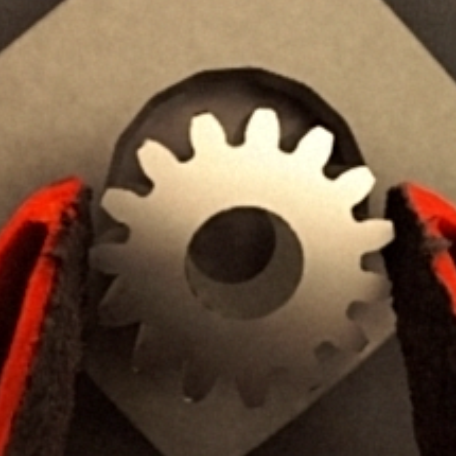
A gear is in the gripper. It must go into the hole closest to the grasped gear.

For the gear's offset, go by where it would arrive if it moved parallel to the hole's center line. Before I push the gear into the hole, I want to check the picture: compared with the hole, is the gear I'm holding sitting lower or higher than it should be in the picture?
lower
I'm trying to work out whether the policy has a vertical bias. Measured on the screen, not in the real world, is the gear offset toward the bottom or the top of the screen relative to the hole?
Bottom
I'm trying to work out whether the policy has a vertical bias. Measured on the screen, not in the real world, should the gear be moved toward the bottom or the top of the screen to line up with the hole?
Top
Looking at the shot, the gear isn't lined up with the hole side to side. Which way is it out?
Left
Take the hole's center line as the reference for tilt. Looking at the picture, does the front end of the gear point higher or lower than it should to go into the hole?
higher
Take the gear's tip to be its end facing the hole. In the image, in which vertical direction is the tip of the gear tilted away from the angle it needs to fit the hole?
Up
